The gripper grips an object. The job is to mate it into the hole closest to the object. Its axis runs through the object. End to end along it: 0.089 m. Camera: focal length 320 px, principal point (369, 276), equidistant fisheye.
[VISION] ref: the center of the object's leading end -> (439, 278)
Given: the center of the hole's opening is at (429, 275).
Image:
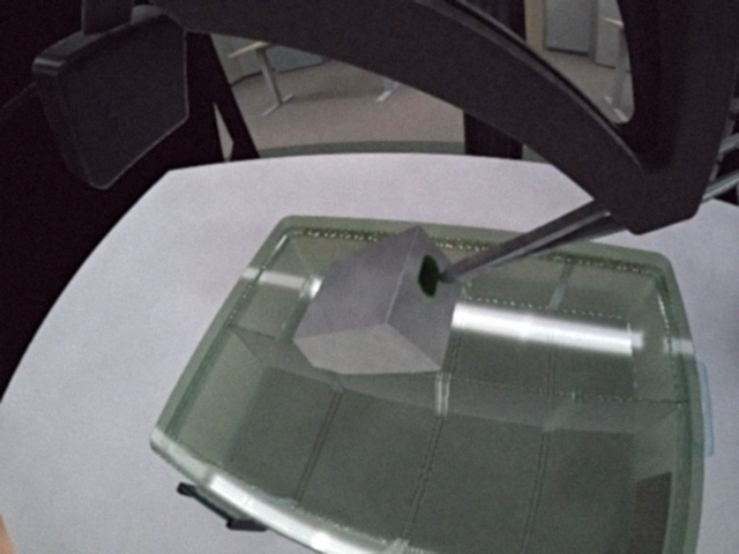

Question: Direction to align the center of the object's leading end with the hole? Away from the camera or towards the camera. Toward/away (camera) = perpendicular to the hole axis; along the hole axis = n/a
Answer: towards
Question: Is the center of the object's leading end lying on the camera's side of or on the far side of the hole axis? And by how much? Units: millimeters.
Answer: far side, 2.2 mm
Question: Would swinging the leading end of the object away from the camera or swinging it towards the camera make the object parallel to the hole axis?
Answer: towards
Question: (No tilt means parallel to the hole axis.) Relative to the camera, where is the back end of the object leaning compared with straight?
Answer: Toward the camera
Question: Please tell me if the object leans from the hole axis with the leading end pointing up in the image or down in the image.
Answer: down
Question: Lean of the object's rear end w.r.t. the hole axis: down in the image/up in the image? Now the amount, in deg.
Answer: up, 4°
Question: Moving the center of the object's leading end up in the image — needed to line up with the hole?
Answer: yes
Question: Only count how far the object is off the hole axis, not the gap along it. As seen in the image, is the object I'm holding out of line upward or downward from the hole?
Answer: downward
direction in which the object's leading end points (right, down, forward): [-0.63, 0.28, 0.73]
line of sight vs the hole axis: 56°
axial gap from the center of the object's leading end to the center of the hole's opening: 1.3 mm
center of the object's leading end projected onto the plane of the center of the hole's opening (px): (435, 279)
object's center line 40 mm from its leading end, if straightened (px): (594, 232)
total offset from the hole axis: 2.6 mm
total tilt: 5°
